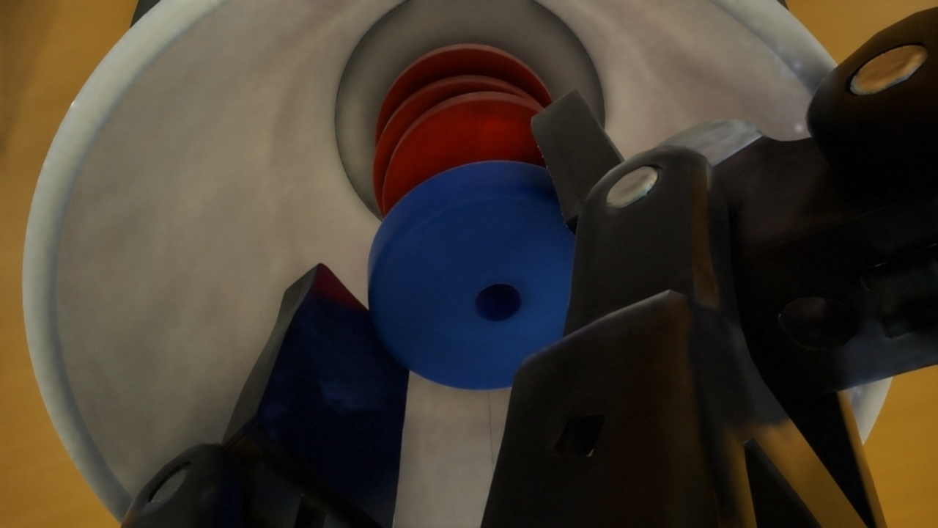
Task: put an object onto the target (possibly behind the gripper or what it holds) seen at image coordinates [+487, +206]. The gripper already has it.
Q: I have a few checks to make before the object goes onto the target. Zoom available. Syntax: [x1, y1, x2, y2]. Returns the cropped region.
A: [240, 58, 710, 528]
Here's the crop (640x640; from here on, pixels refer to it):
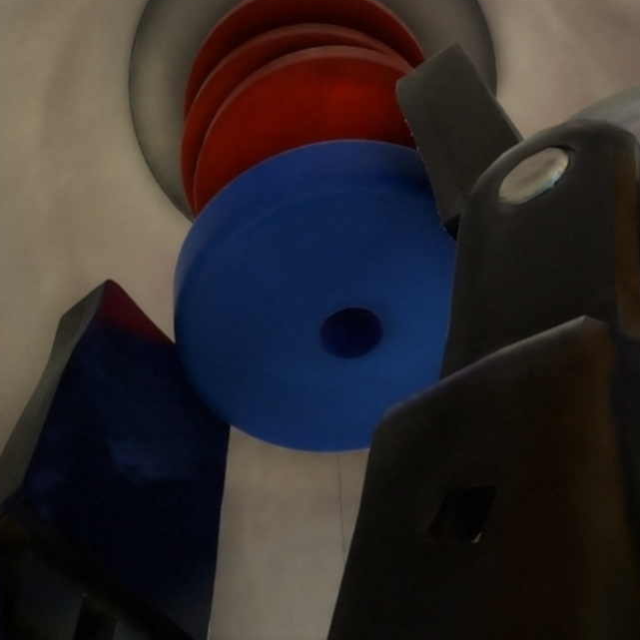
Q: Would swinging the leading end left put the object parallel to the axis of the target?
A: no
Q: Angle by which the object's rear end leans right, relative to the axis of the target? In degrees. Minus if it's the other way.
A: 7
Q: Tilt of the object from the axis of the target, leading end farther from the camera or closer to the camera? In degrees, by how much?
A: closer, 12 degrees
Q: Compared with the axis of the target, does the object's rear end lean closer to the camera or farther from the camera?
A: farther
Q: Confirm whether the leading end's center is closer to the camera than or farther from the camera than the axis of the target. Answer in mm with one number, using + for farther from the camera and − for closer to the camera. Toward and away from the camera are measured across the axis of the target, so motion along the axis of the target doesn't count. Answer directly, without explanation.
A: 2
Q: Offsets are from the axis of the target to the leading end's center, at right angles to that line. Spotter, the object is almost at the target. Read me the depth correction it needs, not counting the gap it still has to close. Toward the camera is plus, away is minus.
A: +2 mm
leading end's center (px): (338, 279)
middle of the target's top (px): (336, 202)
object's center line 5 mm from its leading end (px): (344, 306)
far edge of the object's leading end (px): (339, 401)
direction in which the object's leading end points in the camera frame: [-0.12, -0.58, 0.81]
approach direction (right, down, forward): [0.01, -0.40, 0.91]
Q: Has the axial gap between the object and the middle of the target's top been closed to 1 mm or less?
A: no
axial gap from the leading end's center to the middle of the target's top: 19 mm
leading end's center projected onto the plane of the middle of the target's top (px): (335, 219)
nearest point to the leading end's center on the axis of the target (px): (338, 261)
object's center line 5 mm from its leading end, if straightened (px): (338, 298)
